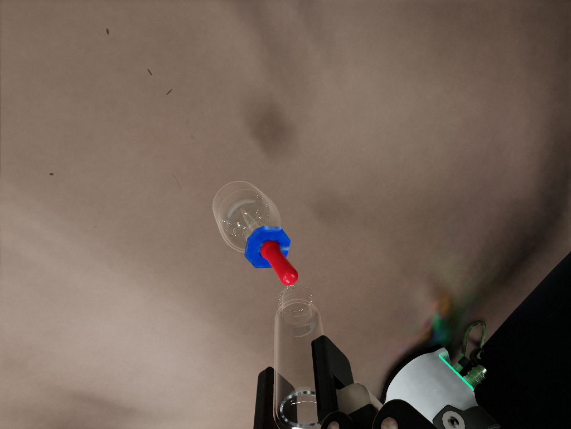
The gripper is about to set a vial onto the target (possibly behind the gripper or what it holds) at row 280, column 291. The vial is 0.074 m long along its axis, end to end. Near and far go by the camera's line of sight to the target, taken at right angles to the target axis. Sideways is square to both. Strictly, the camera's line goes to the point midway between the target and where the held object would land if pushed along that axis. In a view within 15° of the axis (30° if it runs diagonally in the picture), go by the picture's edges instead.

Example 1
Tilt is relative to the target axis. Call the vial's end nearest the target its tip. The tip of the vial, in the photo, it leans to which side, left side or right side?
right
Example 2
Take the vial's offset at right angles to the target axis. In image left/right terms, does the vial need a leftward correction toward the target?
No
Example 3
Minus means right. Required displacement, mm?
-4.4 mm
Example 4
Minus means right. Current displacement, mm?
4.4 mm
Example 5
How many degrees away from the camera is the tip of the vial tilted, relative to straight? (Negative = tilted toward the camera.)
12°
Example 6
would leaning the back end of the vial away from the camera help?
yes
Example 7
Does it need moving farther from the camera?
No.
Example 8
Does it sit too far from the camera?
Yes.
